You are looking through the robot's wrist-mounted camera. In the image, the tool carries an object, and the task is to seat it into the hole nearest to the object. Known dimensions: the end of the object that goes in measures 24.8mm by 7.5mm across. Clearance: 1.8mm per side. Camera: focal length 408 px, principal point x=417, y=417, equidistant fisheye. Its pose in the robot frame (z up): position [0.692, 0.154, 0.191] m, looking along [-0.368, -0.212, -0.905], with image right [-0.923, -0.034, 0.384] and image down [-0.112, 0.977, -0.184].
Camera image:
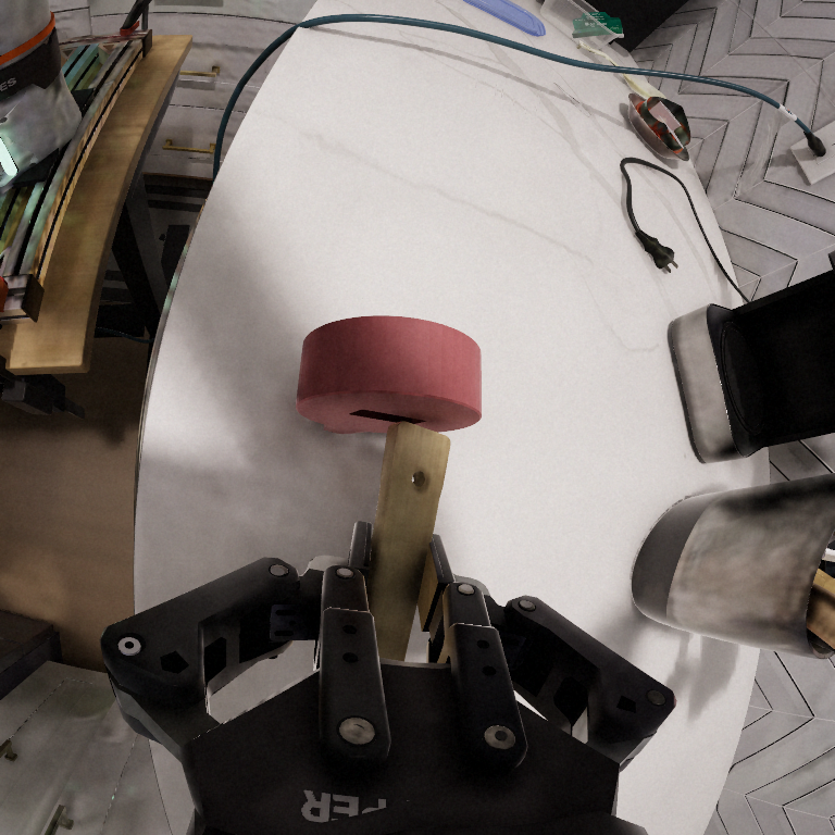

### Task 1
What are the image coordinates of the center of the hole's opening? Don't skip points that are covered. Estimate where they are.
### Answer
x=388, y=417
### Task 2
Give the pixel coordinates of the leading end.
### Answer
x=421, y=429
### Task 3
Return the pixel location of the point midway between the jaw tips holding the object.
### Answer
x=393, y=547
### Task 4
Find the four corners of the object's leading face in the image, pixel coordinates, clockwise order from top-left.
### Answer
x=389, y=421, x=400, y=418, x=451, y=435, x=439, y=437
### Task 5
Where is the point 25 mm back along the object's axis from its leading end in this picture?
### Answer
x=410, y=494
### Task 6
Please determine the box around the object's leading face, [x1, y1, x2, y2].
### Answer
[389, 418, 451, 437]
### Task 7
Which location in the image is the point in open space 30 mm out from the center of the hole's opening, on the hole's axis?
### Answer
x=384, y=498
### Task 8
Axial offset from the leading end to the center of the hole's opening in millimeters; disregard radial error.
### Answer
3.4 mm
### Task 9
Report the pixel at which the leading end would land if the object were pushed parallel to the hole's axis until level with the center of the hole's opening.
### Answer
x=421, y=420
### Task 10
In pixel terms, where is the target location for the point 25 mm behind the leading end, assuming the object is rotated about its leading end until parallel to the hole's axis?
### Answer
x=418, y=495
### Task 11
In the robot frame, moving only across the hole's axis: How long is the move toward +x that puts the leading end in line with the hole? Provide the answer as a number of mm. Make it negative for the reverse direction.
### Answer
12.4
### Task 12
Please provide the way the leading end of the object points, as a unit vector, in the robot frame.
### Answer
[-0.14, -0.99, -0.02]
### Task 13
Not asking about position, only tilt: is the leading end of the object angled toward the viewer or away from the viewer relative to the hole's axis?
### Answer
away
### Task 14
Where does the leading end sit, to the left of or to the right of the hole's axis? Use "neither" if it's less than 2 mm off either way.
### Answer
right
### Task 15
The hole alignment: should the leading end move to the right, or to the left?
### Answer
left
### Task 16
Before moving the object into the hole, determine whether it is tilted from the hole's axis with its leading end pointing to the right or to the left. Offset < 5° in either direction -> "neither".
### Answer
right
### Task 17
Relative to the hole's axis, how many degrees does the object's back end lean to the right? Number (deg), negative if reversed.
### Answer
-7
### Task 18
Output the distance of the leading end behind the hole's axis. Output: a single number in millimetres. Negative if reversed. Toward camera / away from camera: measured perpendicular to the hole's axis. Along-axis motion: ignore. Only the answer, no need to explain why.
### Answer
2.0
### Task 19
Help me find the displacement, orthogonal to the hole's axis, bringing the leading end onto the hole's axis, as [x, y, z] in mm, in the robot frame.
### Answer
[12.4, 0.0, -2.5]
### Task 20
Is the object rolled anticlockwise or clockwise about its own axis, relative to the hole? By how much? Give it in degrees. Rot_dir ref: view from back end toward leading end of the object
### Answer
0°
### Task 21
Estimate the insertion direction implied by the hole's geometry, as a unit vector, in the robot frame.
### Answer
[0.00, -1.00, 0.00]
